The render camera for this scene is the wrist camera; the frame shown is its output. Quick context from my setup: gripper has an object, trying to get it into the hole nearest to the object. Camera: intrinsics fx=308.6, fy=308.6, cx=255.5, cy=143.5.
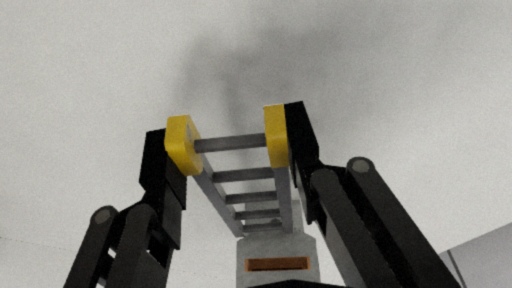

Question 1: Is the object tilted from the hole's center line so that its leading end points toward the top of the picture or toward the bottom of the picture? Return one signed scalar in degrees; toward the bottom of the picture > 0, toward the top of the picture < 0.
0
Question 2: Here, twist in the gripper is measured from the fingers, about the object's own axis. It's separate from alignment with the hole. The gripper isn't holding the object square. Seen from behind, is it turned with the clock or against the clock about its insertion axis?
It's turned with the clock.
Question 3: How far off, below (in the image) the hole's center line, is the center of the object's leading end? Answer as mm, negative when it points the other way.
-17
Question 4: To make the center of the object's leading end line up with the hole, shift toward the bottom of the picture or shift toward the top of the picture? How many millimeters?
down, 17 mm
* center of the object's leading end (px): [265, 233]
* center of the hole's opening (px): [277, 264]
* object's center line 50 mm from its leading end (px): [255, 206]
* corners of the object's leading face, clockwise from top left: [239, 233], [291, 229], [291, 234], [239, 238]
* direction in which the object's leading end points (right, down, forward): [0.12, 0.51, 0.85]
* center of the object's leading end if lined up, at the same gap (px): [277, 262]
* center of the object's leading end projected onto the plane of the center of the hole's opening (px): [265, 235]
